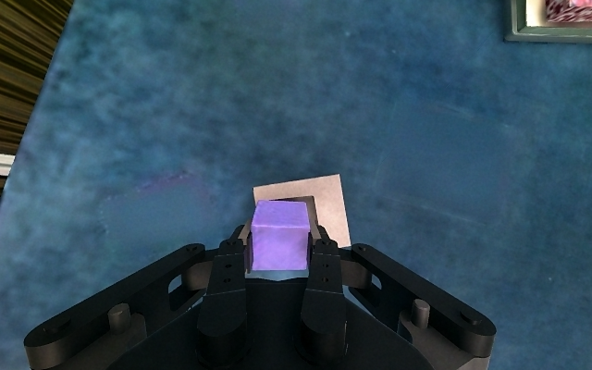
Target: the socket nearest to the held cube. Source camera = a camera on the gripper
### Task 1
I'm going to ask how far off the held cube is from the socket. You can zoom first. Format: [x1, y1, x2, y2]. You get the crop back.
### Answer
[200, 160, 340, 300]
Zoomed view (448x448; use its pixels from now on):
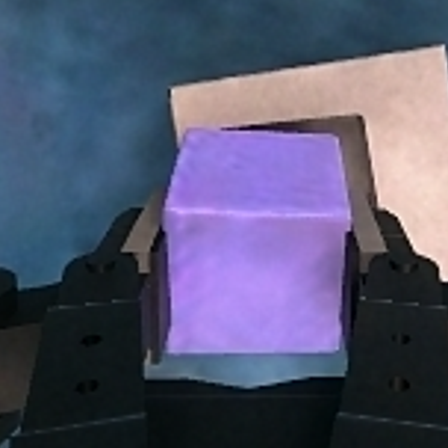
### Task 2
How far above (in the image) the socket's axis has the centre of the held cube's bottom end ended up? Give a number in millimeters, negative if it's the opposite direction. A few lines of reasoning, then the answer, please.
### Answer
Leading end at (260, 191), socket at (298, 193)
Gap along the axis ≈ 17.3 mm
Pushed straight in, it lands at (264, 183)
Its miss has a component of 9.9 px toward the top of the picture
Scale that way ≈ 3.64 px/mm
Offset = 9.9 / 3.64 = 2.7 mm
=> 2.7
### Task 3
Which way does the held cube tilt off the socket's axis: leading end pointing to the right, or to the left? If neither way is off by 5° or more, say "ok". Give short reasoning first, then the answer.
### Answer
Leading end at (260, 191)
30 mm back along its center line: (257, 271)
If it were straight, that would be at (251, 208)
The difference has a component of 5.0 px to the right
At about 4.8 px/mm, that's 5.0 / 4.8 = 1.0 mm
Its rear end leans asin(1.0 / 30) = 2° that way, so its leading end points to the left
=> ok
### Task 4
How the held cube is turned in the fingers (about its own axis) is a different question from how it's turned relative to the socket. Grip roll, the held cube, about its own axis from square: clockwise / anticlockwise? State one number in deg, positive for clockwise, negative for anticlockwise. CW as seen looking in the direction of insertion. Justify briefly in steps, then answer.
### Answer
Across its leading end, its midline runs from (184, 190) to (335, 192)
Square in the fingers, that would run from (184, 190) to (335, 191)
So it's rolled about 0°
=> 0
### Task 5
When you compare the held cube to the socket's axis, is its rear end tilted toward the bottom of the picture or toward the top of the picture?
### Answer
Down
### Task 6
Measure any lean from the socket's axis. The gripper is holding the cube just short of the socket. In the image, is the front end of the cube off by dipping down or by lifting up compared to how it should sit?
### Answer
up
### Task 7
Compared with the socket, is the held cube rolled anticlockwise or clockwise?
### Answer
Clockwise
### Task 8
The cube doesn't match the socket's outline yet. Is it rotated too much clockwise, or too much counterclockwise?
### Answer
It's rotated too much clockwise.
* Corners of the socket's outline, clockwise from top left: (210, 130), (363, 107), (387, 257), (232, 282)
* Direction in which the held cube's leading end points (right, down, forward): [-0.04, -0.40, 0.91]
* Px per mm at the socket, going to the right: 3.6
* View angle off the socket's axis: 7°
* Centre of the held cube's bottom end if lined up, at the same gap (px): (298, 202)
